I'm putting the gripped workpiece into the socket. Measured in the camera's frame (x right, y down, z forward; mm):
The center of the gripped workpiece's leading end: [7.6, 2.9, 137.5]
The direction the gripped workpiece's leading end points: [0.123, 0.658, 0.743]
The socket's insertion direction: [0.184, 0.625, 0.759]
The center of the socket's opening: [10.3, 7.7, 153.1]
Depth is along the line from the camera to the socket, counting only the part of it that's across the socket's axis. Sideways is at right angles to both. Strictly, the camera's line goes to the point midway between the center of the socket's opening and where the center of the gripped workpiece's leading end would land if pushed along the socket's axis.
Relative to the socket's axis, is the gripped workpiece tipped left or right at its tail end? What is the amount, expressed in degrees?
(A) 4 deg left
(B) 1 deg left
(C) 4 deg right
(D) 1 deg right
C

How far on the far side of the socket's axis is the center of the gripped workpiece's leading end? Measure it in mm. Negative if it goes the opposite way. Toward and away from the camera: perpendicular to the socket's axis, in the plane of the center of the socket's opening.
-6

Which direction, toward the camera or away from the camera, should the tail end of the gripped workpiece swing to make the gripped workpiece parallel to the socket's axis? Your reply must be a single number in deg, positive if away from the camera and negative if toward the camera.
-2
